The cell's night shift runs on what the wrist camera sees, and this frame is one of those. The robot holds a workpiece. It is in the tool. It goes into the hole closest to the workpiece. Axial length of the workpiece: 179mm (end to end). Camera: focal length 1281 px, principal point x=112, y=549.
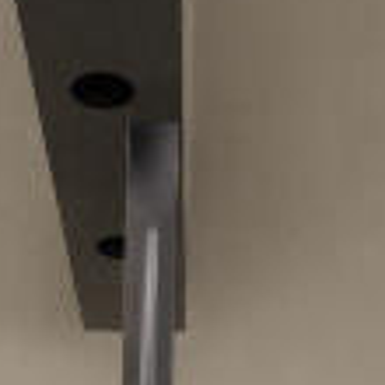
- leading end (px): x=152, y=124
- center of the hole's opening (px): x=102, y=91
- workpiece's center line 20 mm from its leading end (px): x=148, y=321
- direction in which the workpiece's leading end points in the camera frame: [0.02, -0.99, 0.10]
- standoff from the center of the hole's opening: 4.9 mm
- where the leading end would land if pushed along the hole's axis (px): x=154, y=80
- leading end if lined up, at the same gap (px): x=101, y=134
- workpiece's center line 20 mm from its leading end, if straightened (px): x=146, y=312

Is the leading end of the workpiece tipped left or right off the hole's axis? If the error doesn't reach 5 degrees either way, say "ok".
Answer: ok

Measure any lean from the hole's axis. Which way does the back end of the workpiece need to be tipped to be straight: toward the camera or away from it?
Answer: The back end needs to be tipped toward the camera.

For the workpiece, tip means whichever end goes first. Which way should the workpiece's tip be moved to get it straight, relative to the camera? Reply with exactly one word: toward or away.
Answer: away

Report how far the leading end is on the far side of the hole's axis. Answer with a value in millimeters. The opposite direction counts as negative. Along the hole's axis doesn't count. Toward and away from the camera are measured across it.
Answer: -2.1

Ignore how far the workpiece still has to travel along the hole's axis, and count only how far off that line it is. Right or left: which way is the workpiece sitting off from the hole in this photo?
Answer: right

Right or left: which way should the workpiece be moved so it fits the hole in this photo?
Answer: left
